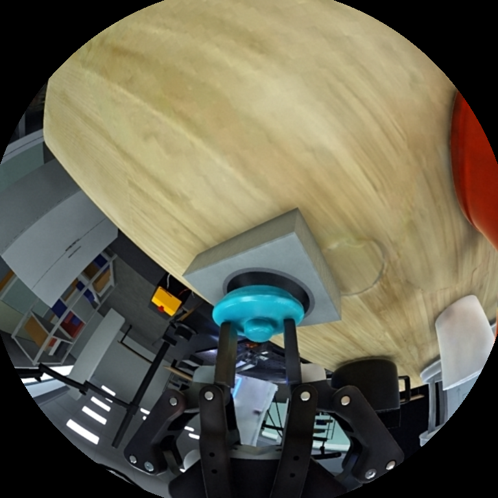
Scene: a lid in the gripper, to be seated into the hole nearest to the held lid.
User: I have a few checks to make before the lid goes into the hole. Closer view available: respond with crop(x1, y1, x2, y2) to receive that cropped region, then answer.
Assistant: crop(170, 230, 320, 380)
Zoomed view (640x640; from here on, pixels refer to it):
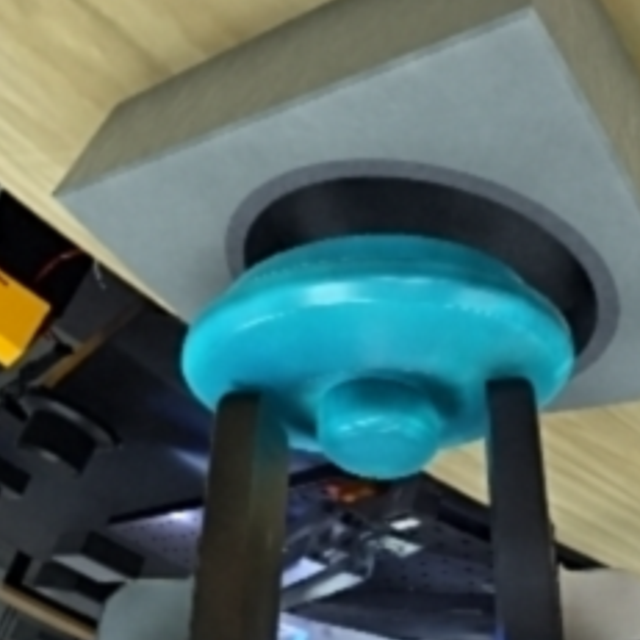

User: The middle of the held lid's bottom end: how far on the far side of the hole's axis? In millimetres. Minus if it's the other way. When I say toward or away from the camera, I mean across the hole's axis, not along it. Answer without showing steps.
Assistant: -1.7

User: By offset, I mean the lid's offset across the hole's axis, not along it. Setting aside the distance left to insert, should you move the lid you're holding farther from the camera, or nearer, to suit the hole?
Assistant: Farther

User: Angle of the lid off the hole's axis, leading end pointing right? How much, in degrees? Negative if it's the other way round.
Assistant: -16

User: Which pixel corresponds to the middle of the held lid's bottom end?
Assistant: (376, 324)

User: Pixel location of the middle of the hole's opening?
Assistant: (414, 302)

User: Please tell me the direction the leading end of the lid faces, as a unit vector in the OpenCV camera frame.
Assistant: [0.02, -0.66, 0.75]

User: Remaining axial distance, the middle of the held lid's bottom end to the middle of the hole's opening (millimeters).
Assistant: 6.8 mm

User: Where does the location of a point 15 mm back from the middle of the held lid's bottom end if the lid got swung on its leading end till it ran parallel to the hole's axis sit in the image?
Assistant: (348, 408)

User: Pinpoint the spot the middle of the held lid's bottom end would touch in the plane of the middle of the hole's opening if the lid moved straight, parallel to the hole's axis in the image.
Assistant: (387, 289)
